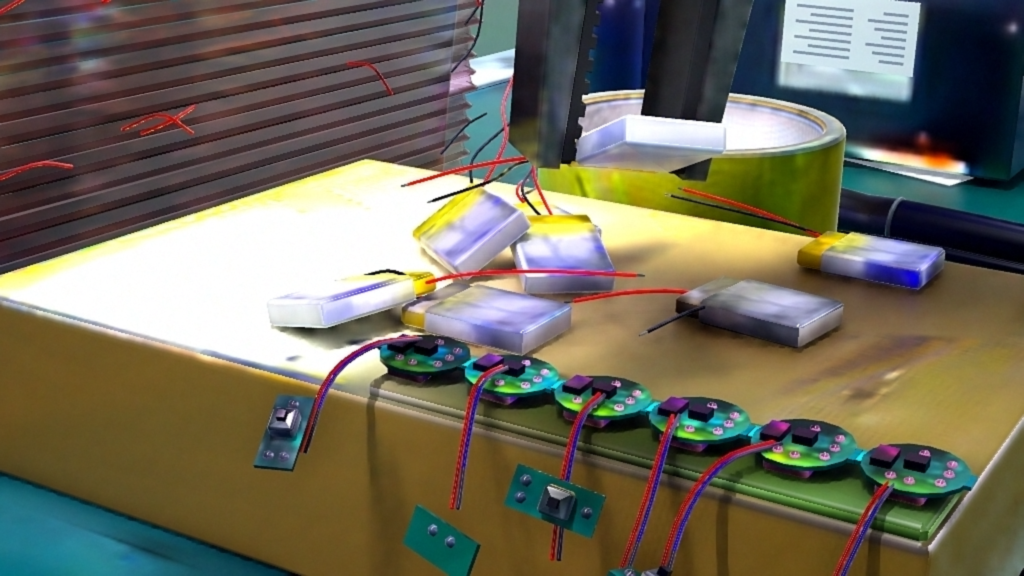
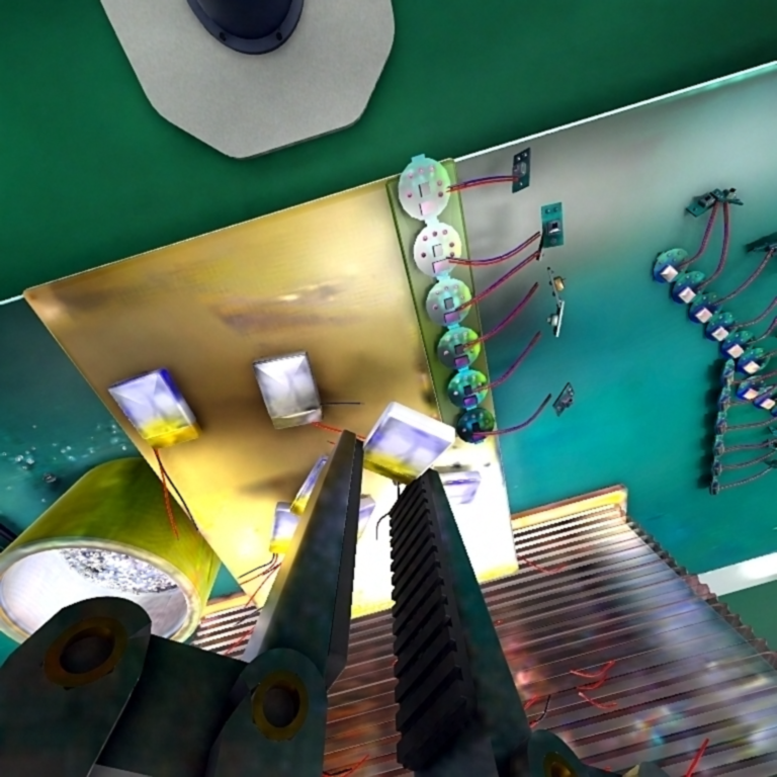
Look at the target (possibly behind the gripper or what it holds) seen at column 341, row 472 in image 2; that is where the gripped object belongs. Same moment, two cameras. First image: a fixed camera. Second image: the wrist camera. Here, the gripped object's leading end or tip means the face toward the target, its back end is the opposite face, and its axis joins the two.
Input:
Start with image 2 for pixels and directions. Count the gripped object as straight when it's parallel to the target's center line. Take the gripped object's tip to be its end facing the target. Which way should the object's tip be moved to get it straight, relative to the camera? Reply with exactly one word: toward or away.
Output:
away

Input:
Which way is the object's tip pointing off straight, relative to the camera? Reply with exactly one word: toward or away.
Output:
toward

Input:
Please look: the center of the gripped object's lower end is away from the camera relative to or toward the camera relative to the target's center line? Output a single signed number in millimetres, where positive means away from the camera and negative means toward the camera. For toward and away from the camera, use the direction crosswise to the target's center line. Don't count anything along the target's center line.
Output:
-15.1

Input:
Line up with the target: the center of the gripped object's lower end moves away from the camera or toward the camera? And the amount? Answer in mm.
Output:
Away, 15.1 mm

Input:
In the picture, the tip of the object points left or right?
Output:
right

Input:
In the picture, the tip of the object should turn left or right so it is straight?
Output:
left
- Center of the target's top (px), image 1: (552, 288)
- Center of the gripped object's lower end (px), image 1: (537, 182)
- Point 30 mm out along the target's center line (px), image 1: (557, 154)
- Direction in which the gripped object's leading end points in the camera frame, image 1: [-0.02, 1.00, -0.09]
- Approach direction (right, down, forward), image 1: [-0.03, 0.95, 0.32]
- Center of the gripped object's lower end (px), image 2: (399, 487)
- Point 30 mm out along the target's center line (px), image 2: (340, 524)
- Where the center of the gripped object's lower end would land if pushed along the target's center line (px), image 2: (390, 439)
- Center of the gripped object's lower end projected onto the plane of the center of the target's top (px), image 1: (532, 329)
